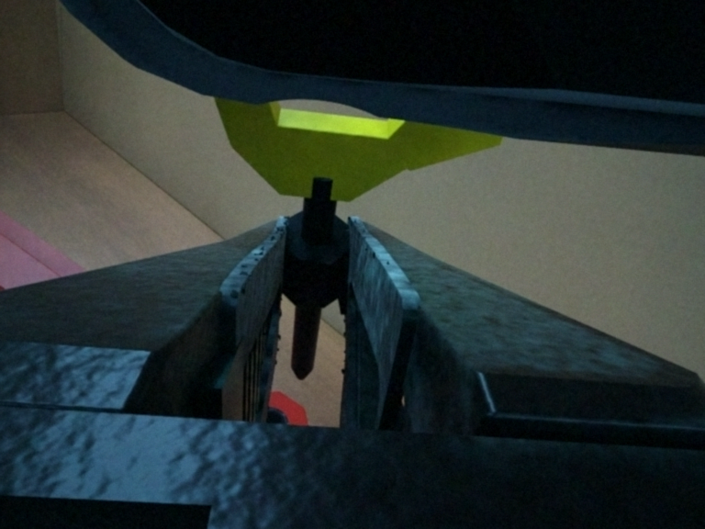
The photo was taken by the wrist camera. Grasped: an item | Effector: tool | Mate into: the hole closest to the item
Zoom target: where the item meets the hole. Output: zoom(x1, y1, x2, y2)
zoom(170, 280, 390, 500)
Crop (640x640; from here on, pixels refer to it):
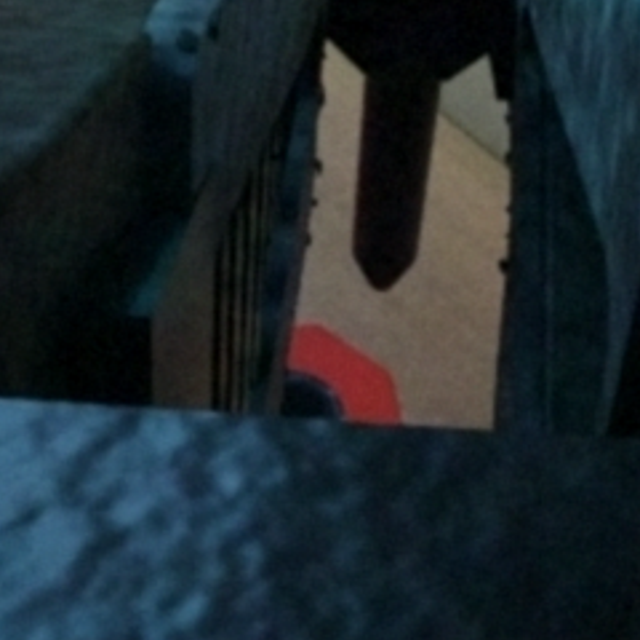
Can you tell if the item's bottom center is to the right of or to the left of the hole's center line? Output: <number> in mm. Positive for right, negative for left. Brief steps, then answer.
Bottom at (381, 281), hole at (289, 416)
Gap along the axis ≈ 16.7 mm
Pushed straight in, it lands at (347, 392)
Its miss has a component of 49.1 px right
Scale that way ≈ 10.34 px/mm
Offset = 49.1 / 10.34 = 4.7 mm
Answer: 4.7
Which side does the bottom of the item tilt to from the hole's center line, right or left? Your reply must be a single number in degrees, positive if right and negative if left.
6
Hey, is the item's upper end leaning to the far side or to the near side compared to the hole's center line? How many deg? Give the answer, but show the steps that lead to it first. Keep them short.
If it were straight, the item would be seen about 42° from end-on
It's seen about 29° from end-on
Its upper end leans 42 - 29 = 13° to the near side, so its bottom points to the far side
Answer: Near side, 13 degrees
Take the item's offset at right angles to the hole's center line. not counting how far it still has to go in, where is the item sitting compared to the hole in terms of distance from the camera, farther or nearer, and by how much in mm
farther, 4.4 mm
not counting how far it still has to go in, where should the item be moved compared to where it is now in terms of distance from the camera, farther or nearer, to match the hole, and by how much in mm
nearer, 4.4 mm
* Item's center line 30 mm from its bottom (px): (402, 85)
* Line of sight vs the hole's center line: 36 degrees
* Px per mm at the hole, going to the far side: 8.9
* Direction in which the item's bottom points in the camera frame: [-0.13, 0.66, 0.74]
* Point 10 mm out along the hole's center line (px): (307, 351)
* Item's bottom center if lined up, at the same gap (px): (320, 303)
